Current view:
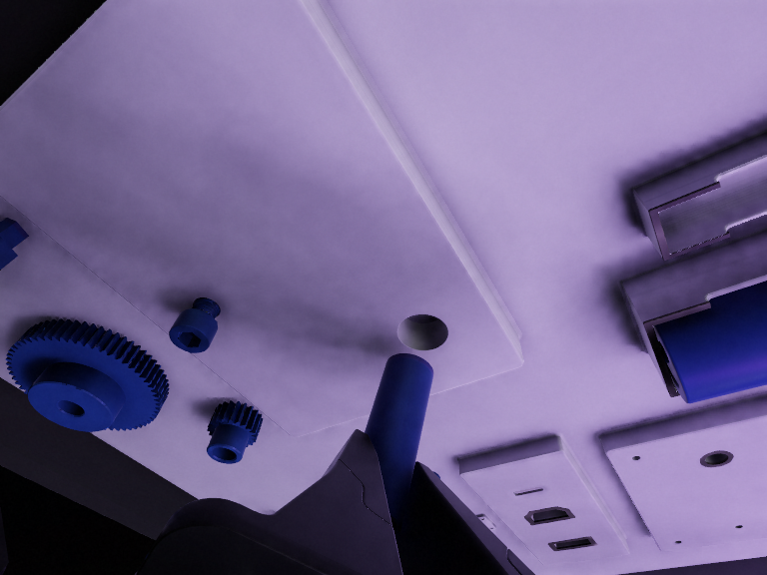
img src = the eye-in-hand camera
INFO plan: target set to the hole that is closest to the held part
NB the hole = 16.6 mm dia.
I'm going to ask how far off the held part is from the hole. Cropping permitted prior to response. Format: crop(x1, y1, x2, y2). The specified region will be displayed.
crop(270, 270, 530, 530)
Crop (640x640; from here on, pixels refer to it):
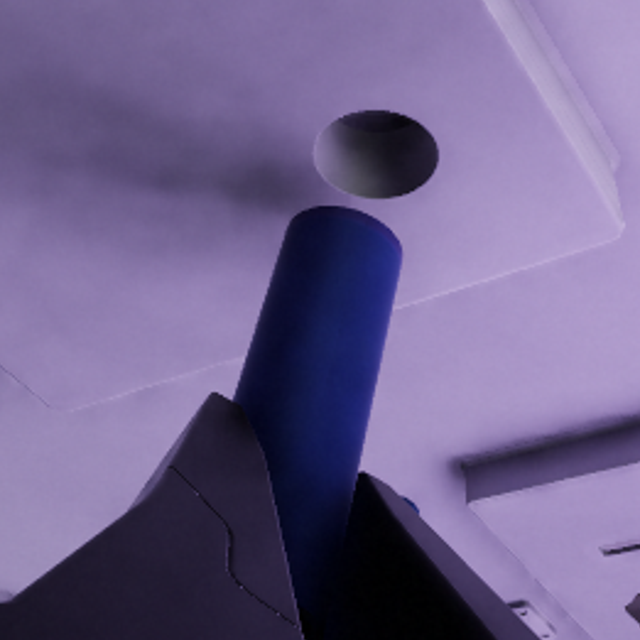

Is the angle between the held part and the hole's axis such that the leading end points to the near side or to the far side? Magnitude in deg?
2° to the near side

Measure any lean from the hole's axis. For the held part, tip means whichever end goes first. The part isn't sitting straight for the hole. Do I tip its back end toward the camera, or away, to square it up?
Toward

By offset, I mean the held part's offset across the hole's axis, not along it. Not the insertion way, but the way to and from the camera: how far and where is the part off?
6.3 mm too far from the camera

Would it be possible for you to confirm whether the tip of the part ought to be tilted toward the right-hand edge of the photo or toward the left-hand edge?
It ought to be tilted toward the left-hand edge.

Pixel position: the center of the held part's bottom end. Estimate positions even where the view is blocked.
(344, 243)

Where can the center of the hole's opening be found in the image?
(375, 156)

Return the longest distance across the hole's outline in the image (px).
123

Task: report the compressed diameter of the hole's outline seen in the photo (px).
88

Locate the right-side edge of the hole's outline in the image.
(437, 159)

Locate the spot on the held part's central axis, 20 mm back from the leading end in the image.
(310, 371)

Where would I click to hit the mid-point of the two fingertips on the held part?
(290, 464)

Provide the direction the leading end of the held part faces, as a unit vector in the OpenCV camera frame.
[0.25, -0.64, 0.73]

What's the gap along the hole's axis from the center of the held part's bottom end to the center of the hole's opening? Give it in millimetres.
10.2 mm

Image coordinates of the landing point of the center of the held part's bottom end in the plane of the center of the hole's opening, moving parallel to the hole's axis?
(346, 187)

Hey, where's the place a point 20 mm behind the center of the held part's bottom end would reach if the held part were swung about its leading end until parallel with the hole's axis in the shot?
(339, 372)
